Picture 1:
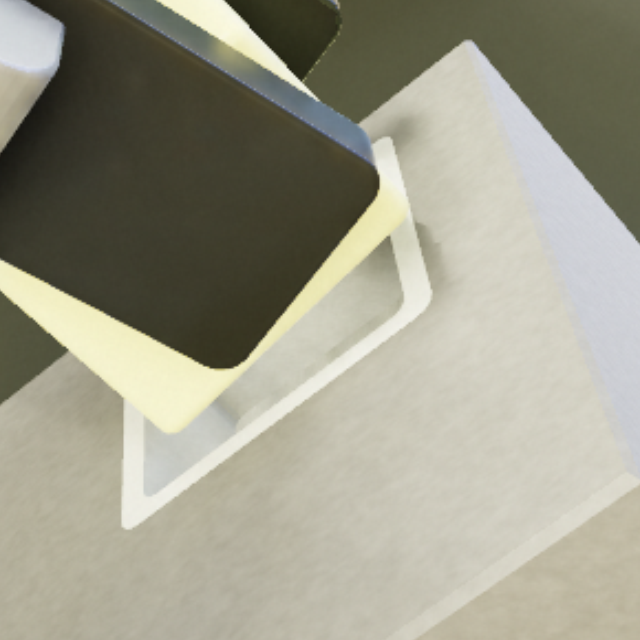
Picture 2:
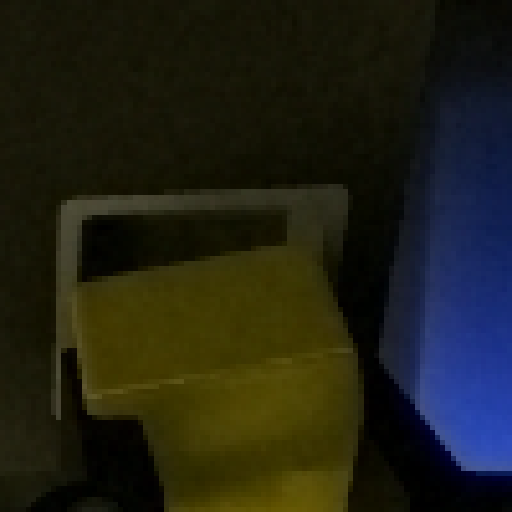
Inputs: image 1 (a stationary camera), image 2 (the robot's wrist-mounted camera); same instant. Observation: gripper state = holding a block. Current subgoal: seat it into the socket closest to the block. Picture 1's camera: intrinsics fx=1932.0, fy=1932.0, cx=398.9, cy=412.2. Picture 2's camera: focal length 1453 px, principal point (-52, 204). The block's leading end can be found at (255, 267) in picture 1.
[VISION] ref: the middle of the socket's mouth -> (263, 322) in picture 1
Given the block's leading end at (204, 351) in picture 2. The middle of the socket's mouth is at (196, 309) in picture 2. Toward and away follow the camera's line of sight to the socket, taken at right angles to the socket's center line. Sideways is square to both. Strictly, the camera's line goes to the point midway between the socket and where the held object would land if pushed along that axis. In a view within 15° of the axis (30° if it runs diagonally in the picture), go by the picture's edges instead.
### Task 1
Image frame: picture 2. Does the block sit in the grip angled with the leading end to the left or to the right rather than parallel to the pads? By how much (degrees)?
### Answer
0 degrees
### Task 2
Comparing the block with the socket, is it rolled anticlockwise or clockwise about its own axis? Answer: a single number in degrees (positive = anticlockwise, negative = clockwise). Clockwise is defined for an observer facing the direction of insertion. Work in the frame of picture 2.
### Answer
12
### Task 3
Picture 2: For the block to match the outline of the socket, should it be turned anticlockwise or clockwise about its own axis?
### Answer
clockwise
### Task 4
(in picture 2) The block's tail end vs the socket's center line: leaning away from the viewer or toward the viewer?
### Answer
toward
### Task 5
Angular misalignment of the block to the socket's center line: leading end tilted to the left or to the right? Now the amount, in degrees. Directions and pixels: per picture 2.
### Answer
right, 3 degrees
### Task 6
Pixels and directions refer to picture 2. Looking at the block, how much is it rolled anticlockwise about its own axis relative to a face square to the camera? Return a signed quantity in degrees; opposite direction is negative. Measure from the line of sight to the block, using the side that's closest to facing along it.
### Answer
-4
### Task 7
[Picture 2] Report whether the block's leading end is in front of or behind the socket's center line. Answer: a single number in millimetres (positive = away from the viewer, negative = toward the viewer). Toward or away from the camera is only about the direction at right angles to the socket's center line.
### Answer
2.8
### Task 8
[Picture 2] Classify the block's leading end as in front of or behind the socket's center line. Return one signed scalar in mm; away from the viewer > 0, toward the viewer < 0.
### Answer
2.8
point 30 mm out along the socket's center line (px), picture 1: (22, 78)
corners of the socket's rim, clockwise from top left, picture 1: (144, 334), (372, 157), (406, 306), (143, 503)
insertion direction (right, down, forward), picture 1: [0.61, 0.63, 0.47]
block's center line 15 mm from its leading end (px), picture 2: (225, 433)
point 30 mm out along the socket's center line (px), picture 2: (257, 480)
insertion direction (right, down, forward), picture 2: [-0.06, -0.52, 0.85]
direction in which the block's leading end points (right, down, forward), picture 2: [-0.01, -0.51, 0.86]
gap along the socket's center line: 4.5 mm
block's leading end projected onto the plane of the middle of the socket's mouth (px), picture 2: (196, 329)
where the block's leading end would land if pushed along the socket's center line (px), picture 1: (288, 301)
